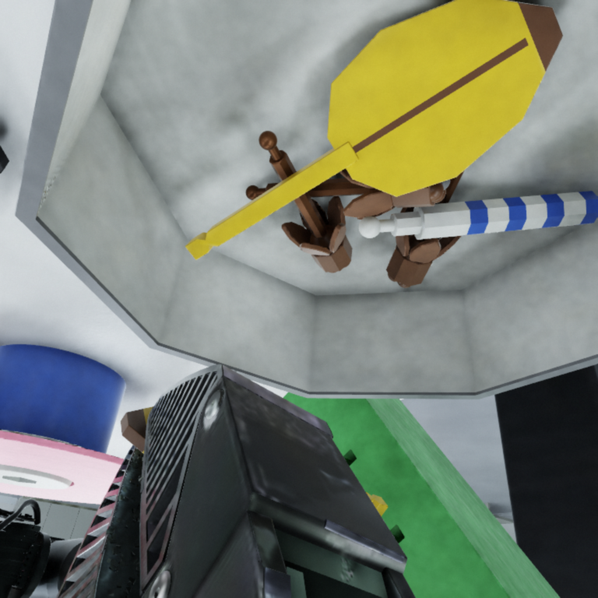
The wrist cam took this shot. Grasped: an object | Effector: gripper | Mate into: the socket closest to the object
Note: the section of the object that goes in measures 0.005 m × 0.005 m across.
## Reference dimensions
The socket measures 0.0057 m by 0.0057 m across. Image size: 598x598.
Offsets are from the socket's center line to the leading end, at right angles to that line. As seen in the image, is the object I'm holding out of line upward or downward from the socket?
upward
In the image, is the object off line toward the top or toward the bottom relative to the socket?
Toward the top
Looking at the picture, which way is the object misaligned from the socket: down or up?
Up
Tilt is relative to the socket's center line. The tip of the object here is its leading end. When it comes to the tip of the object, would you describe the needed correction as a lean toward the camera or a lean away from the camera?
Away
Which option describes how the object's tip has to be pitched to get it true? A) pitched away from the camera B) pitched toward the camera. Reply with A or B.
A
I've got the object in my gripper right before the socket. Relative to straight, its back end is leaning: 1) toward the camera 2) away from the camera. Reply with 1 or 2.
2
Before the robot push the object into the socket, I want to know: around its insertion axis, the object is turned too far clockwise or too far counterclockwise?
Too far counterclockwise
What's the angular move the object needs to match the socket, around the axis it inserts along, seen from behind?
8 degrees clockwise
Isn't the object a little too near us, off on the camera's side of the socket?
Yes
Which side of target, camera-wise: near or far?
Near.
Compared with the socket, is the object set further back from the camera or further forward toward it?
Further forward
